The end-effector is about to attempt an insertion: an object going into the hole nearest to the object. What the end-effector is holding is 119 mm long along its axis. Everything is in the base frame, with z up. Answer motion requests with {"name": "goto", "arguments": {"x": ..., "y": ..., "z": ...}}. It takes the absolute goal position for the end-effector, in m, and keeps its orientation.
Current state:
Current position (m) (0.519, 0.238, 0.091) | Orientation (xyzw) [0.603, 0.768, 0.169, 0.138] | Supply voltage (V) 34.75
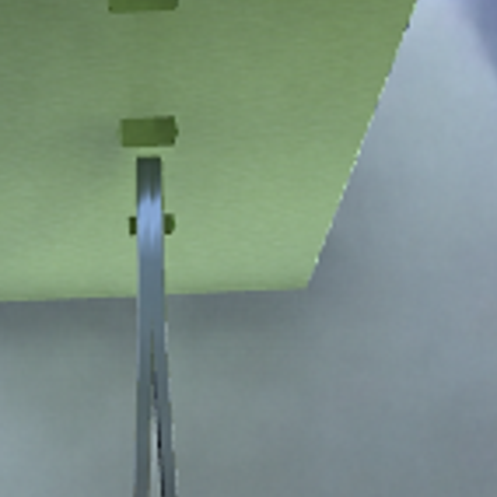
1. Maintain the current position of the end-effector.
{"name": "goto", "arguments": {"x": 0.519, "y": 0.238, "z": 0.091}}
